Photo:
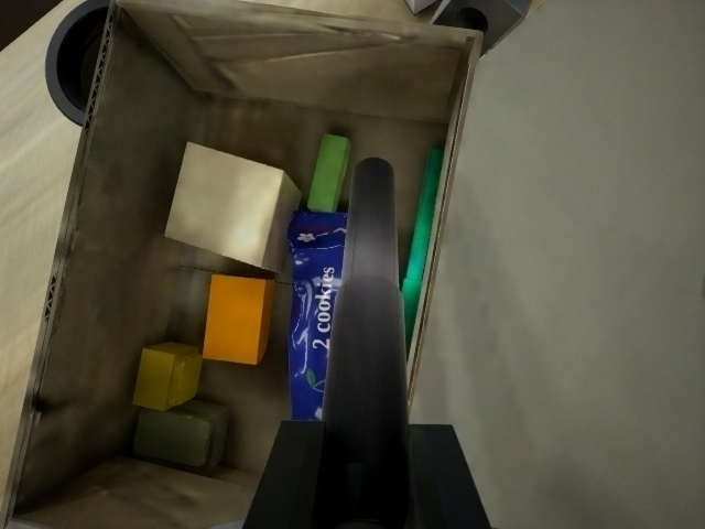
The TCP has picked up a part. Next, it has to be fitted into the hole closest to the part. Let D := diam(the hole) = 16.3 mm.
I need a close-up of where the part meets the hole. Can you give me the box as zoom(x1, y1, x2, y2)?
zoom(180, 0, 610, 430)
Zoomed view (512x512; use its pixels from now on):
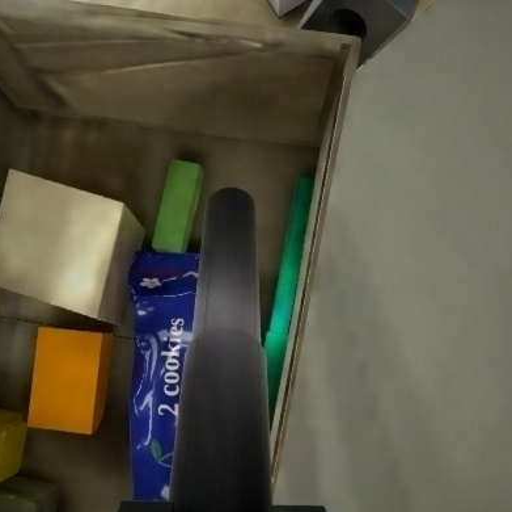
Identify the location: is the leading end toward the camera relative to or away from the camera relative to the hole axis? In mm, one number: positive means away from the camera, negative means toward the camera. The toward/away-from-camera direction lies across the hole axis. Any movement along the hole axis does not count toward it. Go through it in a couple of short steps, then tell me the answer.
Leading end at (230, 209), hole at (345, 29)
Gap along the axis ≈ 100.2 mm
Pushed straight in, it lands at (346, 6)
Its miss has a component of 19.8 px toward the camera
Scale that way ≈ 2.48 px/mm
Offset = 19.8 / 2.48 = 8.0 mm
Final answer: -8.0
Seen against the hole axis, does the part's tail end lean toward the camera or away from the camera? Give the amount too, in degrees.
toward, 31°
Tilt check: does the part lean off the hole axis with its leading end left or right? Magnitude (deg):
left, 13°
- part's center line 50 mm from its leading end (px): (226, 315)
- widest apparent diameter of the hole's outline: 44 px
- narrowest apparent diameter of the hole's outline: 39 px
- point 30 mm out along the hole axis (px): (316, 81)
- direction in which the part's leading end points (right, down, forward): [0.05, -0.63, 0.78]
